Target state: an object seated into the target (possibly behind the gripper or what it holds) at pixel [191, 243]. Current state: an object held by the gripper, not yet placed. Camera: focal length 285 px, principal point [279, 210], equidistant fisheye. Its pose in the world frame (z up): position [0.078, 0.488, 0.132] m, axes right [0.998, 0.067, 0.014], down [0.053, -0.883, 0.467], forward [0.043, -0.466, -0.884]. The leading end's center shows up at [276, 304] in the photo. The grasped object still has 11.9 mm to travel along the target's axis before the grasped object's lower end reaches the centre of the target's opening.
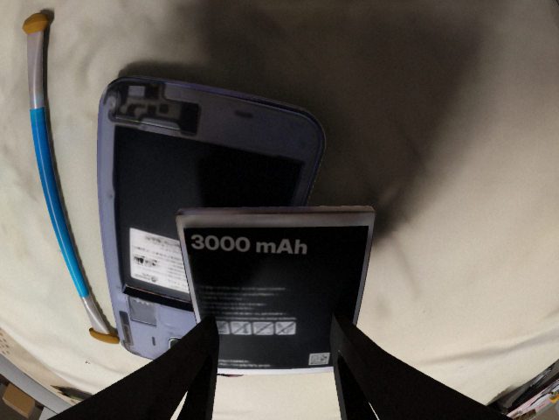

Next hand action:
Swing the object's rear end 6 deg away from the camera, pivoting on its leading end. Turn it 15 deg clockwise, as seen from its rear end. Shift the object 36 mm left and 12 mm towards the camera. Then slide it straight in.
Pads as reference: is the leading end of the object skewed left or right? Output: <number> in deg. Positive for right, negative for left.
0
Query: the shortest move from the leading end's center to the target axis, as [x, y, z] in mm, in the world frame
[-33.7, 17.8, 0.0]
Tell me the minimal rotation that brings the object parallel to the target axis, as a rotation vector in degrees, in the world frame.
[6, 0, 0]
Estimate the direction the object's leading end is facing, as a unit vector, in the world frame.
[0.00, -0.10, -0.99]
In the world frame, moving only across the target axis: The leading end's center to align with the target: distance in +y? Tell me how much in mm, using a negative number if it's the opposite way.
18
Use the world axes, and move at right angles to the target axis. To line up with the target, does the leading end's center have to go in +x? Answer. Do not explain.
no
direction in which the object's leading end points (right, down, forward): [-0.02, -0.37, 0.93]
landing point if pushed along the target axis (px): [276, 283]
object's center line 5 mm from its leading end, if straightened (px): [276, 314]
